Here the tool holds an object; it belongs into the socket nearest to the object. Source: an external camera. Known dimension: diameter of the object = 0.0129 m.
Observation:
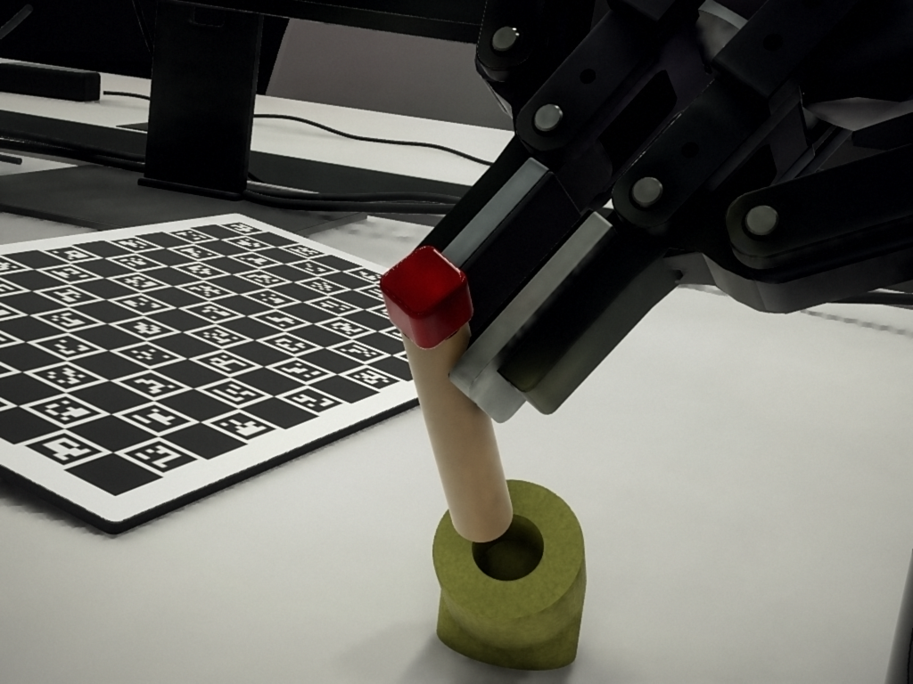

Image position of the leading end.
(482, 513)
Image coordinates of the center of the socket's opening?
(507, 546)
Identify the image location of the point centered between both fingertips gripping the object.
(444, 376)
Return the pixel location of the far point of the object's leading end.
(476, 486)
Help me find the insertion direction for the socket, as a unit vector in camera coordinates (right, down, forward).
[0.11, 0.54, 0.84]
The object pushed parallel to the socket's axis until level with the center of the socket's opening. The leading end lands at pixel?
(491, 557)
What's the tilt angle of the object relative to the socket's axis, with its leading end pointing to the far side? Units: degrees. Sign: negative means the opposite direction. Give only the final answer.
0
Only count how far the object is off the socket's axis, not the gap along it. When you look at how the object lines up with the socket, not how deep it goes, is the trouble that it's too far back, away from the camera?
No
